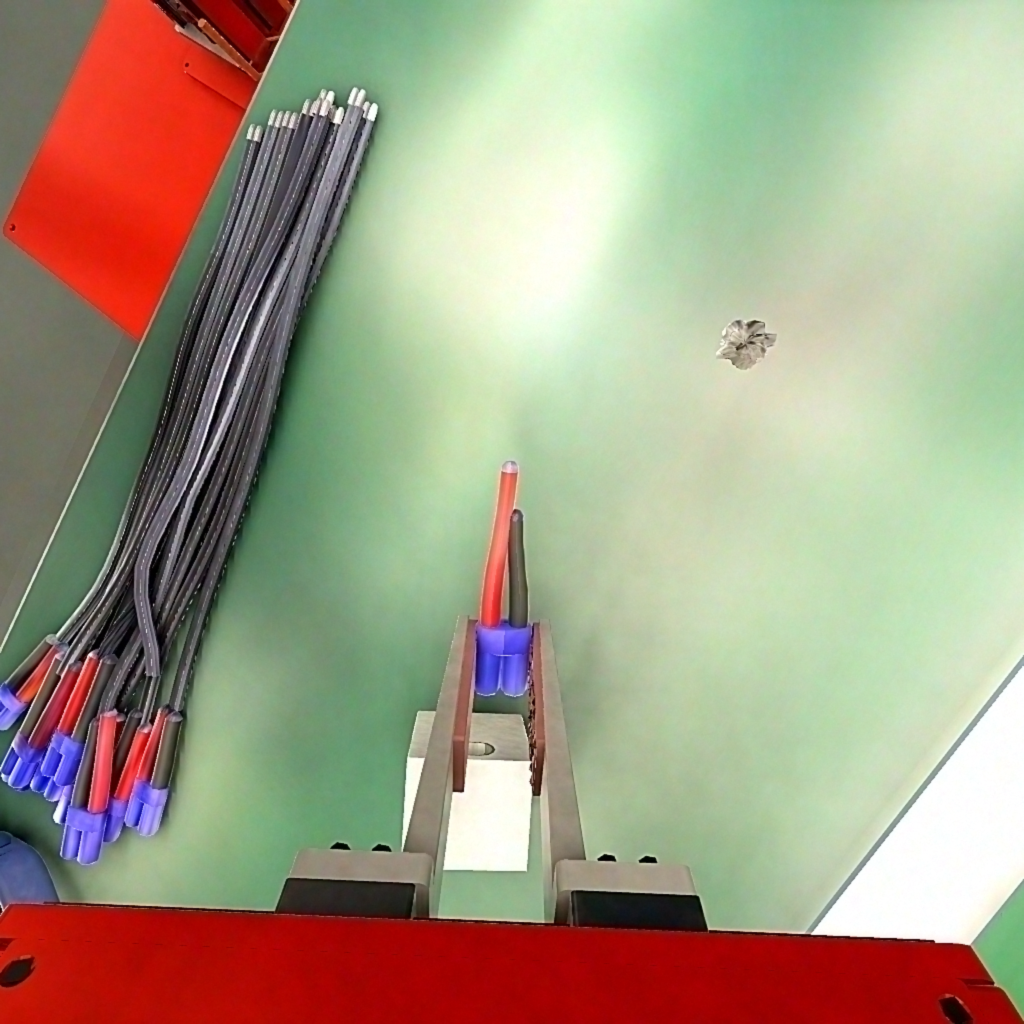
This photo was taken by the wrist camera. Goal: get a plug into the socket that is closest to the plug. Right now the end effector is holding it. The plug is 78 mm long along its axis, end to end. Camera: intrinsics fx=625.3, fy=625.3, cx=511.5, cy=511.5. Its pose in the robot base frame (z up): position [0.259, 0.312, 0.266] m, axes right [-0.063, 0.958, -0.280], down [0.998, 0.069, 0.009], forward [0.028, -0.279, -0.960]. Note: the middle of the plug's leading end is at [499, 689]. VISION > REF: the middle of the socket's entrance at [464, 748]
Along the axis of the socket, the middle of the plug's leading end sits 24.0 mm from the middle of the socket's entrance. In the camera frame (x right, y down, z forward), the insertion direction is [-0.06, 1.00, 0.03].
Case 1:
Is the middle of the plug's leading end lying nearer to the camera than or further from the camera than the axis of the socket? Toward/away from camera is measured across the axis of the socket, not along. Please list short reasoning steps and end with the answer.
Leading end at [499, 689], socket at [464, 748]
Gap along the axis ≈ 24.0 mm
Pushed straight in, it lands at [495, 760]
Its miss has a component of 10.6 px nearer to the camera
Scale that way ≈ 1.22 px/mm
Offset = 10.6 / 1.22 = 8.7 mm
Answer: nearer
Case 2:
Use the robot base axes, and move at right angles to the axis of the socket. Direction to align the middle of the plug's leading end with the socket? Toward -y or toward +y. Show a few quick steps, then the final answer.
Move to the right ≈ -10.8 mm, along [0.00, 0.95, -0.31]
Move further from the camera ≈ 8.7 mm, along [0.00, -0.31, -0.95]
y: -10.8 × 0.95 + 8.7 × -0.31 = -13.0 mm
Answer: -y
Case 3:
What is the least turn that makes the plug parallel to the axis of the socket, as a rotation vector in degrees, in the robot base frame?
[0, -15, 4]
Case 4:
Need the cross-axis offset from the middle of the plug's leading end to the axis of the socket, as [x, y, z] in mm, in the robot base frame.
[0.0, -13.0, -5.0]
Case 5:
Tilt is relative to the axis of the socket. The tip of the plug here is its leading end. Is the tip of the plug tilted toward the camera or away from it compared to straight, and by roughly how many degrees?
Away from the camera, 16°
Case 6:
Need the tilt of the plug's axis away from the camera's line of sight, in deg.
57
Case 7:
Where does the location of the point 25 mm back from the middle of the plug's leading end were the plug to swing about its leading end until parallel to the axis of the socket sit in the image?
[504, 615]
